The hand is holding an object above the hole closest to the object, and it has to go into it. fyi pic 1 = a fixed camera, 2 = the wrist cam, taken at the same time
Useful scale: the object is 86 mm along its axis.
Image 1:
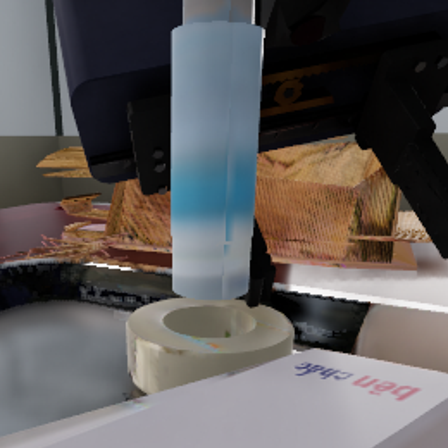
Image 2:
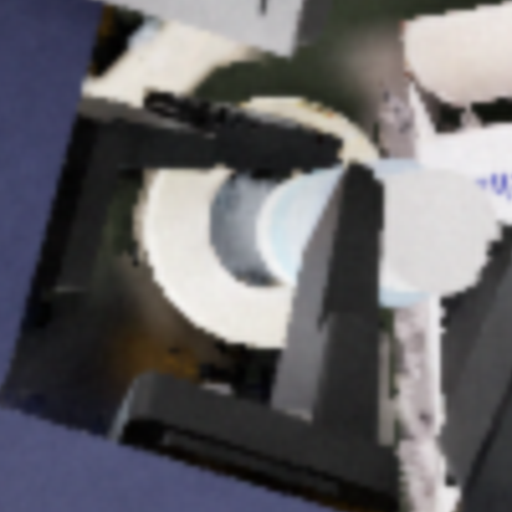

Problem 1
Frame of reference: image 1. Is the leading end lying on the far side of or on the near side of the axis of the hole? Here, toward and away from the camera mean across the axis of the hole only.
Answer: near side
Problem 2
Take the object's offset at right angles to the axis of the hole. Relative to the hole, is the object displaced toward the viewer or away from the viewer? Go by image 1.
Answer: Toward the viewer
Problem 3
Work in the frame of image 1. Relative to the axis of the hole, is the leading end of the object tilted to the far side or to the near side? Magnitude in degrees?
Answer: 0°
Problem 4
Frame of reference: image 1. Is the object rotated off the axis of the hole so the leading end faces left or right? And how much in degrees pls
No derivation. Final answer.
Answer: 0°
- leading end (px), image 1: (210, 288)
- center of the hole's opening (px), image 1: (209, 320)
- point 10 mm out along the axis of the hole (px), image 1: (209, 288)
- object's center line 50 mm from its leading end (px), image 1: (216, 92)
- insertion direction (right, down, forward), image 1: [0.00, 0.94, 0.34]
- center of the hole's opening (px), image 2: (277, 221)
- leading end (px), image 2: (312, 232)
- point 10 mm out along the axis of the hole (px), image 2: (286, 221)
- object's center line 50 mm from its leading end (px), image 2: (375, 231)
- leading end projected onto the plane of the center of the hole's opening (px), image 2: (300, 232)
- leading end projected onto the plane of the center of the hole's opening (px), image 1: (209, 327)
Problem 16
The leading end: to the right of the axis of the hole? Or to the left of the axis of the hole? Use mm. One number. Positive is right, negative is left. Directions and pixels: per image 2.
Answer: 5
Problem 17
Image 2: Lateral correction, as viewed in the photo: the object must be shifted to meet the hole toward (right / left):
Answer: Left
